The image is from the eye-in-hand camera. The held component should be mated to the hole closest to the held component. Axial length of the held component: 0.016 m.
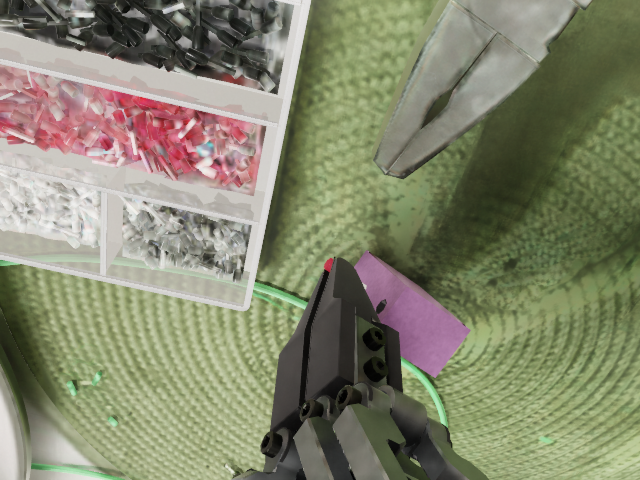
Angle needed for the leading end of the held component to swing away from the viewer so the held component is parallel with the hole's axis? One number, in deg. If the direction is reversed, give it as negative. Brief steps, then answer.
If it were straight, the held component would be seen about 67° from end-on
It's seen about 67° from end-on
Its back end leans 67 - 67 = 0°
=> 0

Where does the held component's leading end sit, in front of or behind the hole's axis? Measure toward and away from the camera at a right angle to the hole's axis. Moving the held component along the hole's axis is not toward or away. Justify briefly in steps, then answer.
Leading end at (364, 289), hole at (381, 306)
Gap along the axis ≈ 6.3 mm
Pushed straight in, it lands at (379, 299)
Its miss has a component of 5.5 px away from the viewer
Scale that way ≈ 1.34 px/mm
Offset = 5.5 / 1.34 = 4.1 mm
=> behind
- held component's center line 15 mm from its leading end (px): (328, 264)
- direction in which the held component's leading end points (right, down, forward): [0.78, 0.55, 0.29]
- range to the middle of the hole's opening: 19.7 cm
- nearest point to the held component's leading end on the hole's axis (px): (365, 296)
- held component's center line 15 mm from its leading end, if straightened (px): (327, 264)
